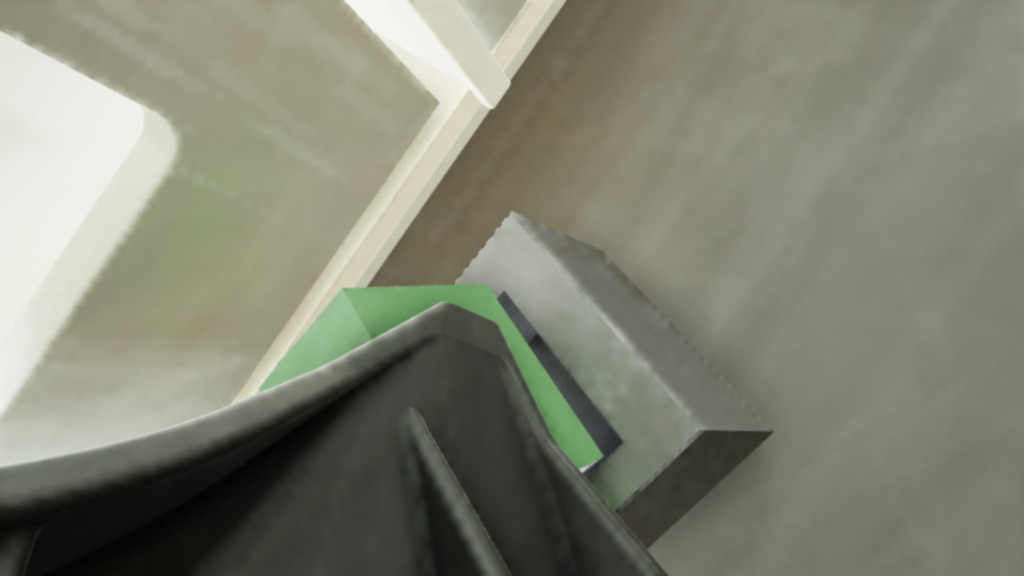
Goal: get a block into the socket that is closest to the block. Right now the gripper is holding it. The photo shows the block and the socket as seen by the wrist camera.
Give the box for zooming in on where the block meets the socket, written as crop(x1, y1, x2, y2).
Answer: crop(290, 136, 730, 576)
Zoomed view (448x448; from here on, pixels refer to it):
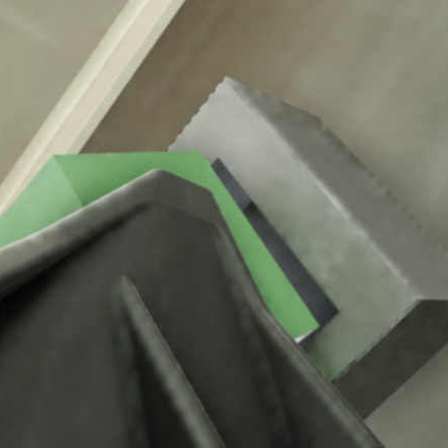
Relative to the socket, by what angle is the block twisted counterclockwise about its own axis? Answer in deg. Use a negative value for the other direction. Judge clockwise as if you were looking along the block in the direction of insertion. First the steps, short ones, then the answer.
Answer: Across its leading end, its midline runs from [159, 192] to [269, 364]
Matched to the socket, that would run from [151, 202] to [279, 355]
So it's rolled about 8° clockwise
Answer: -8
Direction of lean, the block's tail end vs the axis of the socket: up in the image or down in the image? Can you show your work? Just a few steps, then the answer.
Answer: Leading end at [211, 274]
10 mm back along its center line: [178, 283]
If it were straight, that would be at [176, 272]
The difference has a component of 11.2 px down in the image
At about 5.82 px/mm, that's 11.2 / 5.82 = 1.9 mm
Its tail end leans asin(1.9 / 10) = 11° that way, so its leading end points up in the image
Answer: Down
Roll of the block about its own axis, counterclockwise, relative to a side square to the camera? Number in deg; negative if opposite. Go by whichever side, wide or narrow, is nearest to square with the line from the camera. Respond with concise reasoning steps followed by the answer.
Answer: Across its leading end, its midline runs from [159, 192] to [269, 364]
Square to the camera, that would run from [184, 175] to [239, 377]
So it's rolled about 21° counterclockwise
Answer: 21
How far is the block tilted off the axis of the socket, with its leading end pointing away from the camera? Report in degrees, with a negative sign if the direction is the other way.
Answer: 3
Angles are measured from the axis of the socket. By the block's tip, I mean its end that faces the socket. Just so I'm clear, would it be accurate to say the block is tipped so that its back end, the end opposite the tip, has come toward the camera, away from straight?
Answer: Yes
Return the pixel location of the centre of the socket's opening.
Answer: [228, 277]
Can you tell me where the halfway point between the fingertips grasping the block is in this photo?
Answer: [126, 235]
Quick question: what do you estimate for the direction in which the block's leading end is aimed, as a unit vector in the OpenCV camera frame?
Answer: [0.55, -0.02, 0.83]
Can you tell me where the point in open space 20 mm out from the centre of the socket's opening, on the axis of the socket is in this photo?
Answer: [159, 273]
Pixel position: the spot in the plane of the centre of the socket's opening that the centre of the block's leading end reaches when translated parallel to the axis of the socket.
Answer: [229, 275]
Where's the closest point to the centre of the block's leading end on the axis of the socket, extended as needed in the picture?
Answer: [211, 276]
